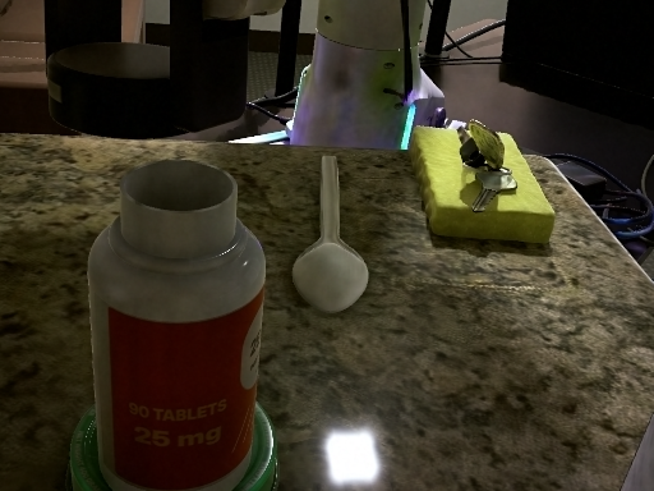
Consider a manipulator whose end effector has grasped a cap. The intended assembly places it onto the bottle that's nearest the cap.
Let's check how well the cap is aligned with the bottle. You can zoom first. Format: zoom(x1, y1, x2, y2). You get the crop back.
zoom(0, 0, 400, 400)
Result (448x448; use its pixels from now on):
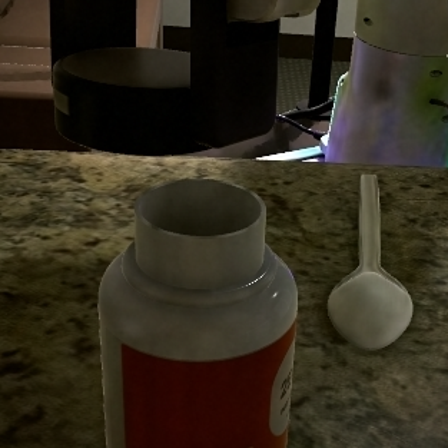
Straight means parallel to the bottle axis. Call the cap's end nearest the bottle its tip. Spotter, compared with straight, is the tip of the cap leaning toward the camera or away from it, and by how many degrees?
Toward the camera, 5°
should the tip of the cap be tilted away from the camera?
yes
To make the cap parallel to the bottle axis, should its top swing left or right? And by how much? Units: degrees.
left, 1°
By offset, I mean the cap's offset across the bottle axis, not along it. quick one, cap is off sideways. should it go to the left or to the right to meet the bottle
to the right
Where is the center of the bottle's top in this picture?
[201, 206]
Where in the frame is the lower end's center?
[146, 128]
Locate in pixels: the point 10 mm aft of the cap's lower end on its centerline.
[146, 85]
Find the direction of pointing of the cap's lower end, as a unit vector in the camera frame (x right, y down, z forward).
[-0.10, 0.89, 0.44]
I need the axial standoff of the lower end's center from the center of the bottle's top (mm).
19.3 mm
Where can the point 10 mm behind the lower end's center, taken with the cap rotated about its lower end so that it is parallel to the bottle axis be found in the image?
[145, 86]
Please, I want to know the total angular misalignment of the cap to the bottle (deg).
5°
